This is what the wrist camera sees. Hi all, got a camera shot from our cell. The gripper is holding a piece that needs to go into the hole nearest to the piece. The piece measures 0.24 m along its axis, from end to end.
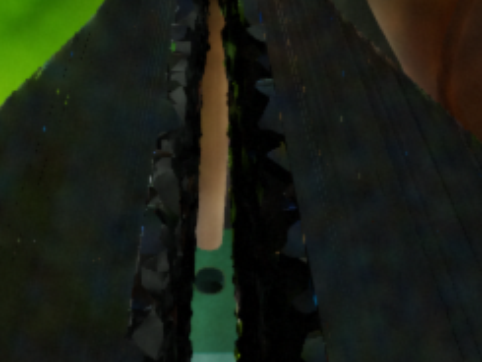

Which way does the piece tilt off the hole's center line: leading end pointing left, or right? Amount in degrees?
0°

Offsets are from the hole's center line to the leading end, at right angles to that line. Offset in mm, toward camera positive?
-3.9 mm

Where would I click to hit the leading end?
(208, 238)

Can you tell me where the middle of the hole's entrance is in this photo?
(209, 280)

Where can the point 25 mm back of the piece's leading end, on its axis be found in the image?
(209, 195)

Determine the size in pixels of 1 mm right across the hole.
4.0

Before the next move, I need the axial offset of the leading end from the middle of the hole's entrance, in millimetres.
21.1

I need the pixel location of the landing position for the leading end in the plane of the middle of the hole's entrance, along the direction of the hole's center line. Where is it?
(208, 267)
